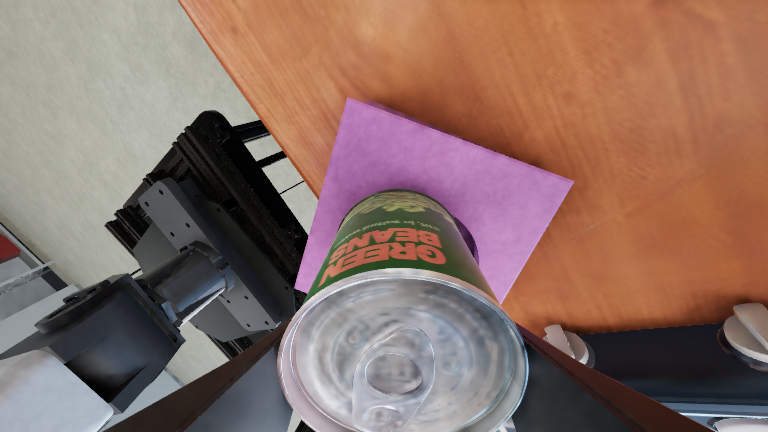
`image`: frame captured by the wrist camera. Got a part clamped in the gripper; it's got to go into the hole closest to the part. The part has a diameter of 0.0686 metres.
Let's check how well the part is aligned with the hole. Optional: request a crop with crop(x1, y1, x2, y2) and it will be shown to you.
crop(200, 22, 610, 432)
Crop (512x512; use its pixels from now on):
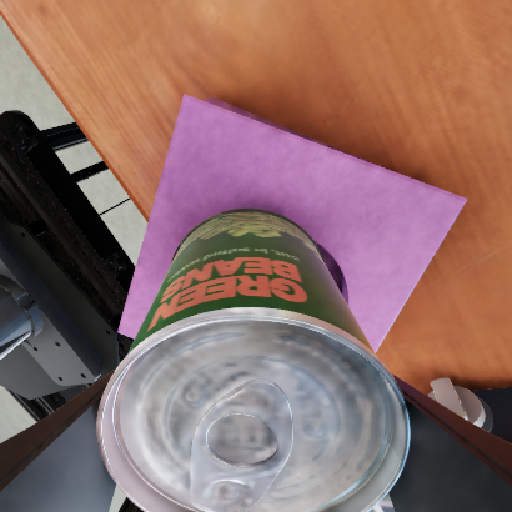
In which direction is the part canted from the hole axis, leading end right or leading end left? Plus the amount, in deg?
left, 7.1°
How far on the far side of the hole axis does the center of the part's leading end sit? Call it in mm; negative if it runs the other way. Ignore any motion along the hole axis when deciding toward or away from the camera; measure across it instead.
-9.6
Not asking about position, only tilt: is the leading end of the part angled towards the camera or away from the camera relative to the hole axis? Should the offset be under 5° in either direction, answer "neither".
neither
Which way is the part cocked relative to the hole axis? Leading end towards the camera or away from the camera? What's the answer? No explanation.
towards
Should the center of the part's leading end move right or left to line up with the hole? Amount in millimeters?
right, 11.0 mm
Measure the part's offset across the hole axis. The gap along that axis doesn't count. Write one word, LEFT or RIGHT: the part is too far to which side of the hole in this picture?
LEFT
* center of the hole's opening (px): (268, 301)
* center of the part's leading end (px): (247, 283)
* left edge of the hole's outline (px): (194, 287)
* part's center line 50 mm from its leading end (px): (248, 359)
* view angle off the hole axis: 26.4°
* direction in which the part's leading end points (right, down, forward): [0.04, -0.35, 0.94]
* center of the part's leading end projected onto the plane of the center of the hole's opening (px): (248, 278)
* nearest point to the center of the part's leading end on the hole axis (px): (268, 307)
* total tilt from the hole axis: 7.6°
